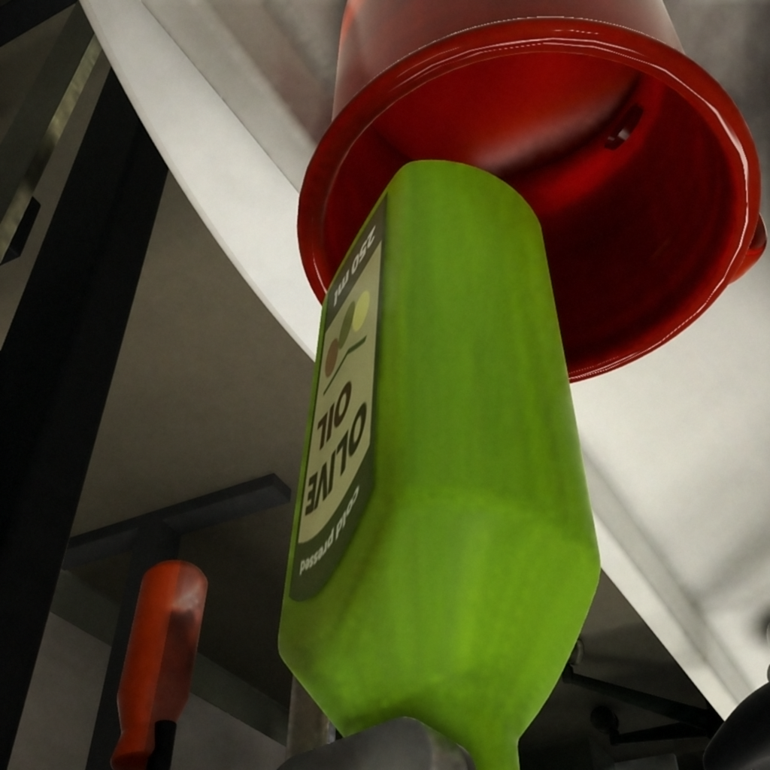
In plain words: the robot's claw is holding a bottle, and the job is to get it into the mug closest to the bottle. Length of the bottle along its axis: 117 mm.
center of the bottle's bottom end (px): (426, 264)
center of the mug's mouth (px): (521, 244)
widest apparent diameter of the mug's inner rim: 420 px
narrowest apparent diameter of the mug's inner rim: 321 px
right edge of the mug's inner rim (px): (733, 222)
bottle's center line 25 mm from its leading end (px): (427, 348)
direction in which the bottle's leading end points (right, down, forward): [0.03, -0.66, 0.75]
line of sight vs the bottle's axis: 33°
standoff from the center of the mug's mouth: 13.1 mm
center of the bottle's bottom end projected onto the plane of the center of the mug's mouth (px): (425, 219)
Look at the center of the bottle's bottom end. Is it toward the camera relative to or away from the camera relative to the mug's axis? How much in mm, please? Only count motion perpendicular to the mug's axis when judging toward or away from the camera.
8.9 mm toward
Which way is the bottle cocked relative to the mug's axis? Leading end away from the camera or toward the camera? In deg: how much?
8° away
